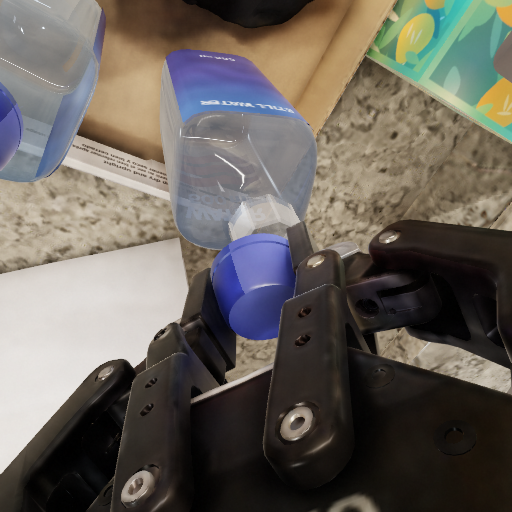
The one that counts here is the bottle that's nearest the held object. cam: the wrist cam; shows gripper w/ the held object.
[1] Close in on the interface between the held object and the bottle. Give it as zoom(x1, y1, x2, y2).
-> zoom(140, 210, 310, 380)
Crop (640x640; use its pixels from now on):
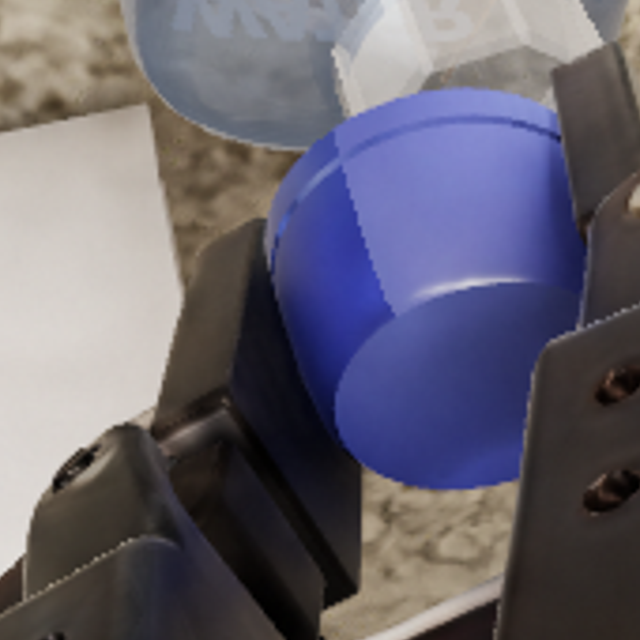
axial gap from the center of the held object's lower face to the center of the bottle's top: 3 mm
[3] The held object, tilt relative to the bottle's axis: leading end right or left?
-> right
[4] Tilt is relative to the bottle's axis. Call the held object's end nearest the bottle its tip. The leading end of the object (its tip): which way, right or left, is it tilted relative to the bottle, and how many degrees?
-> Right, 2.2°
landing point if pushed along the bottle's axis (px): [428, 197]
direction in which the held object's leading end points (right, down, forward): [-0.19, -0.64, 0.74]
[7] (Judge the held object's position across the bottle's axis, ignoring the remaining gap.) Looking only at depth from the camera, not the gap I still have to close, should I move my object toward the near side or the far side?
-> Toward the near side.
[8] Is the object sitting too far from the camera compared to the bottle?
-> Yes
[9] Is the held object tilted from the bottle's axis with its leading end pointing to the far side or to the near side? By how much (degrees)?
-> 4.0° to the near side
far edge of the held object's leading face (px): [479, 327]
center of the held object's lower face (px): [435, 218]
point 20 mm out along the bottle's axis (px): [556, 289]
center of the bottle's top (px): [500, 152]
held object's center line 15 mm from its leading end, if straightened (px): [471, 325]
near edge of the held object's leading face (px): [385, 94]
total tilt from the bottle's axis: 4.5°
